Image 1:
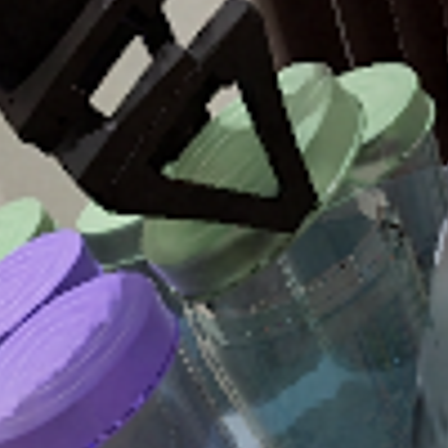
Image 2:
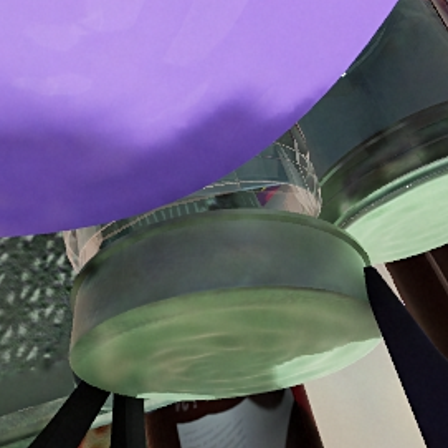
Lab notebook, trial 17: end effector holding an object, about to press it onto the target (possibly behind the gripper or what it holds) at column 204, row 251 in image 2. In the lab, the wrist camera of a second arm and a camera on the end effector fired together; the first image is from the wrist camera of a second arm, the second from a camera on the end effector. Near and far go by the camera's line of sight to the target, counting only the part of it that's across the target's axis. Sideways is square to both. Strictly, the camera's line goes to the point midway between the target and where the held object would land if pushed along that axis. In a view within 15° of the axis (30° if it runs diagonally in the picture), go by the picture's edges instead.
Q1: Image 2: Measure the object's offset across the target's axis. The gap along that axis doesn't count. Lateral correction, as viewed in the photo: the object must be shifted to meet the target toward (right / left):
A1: Left
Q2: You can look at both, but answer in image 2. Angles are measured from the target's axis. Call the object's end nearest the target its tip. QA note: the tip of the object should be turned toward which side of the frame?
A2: Left
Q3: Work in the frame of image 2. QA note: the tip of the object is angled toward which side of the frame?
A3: Right
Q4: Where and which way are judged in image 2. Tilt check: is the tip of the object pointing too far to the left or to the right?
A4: right
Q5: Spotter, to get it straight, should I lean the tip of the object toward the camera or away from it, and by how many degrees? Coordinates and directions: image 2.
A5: Toward the camera, 18°
